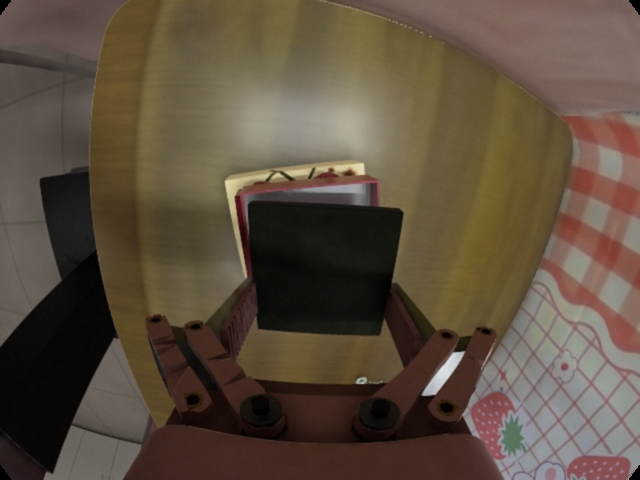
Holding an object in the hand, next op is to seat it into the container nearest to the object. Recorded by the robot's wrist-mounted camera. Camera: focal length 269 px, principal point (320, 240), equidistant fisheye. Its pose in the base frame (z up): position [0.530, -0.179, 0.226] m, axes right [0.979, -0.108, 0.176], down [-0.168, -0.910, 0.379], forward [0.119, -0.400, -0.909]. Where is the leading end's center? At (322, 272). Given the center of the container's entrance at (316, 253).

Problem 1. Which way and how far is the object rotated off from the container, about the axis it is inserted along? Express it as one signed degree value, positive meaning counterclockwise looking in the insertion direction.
-6°
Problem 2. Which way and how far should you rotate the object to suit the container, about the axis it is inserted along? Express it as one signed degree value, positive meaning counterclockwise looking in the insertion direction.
+6°
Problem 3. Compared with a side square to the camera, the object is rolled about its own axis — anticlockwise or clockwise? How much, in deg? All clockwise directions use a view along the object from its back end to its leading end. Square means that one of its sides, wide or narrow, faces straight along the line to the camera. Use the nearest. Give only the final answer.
0°
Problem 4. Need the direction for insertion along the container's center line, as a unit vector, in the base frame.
[0.00, 0.00, -1.00]
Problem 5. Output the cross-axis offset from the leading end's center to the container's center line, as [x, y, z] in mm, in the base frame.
[0.0, 3.6, 0.0]
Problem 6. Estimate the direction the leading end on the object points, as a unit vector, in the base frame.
[0.21, -0.01, -0.98]
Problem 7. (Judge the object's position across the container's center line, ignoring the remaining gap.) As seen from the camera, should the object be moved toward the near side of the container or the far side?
near
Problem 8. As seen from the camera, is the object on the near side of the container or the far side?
far
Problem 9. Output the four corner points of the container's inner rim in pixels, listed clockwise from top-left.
(242, 194), (377, 182), (374, 297), (263, 314)
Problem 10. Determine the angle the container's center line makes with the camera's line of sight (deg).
27
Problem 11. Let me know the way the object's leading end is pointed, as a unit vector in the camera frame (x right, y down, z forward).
[0.04, -0.39, 0.92]
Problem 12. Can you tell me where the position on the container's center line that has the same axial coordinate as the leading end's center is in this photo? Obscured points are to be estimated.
(321, 267)
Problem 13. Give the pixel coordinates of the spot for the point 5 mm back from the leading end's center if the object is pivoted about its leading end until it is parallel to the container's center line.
(323, 277)
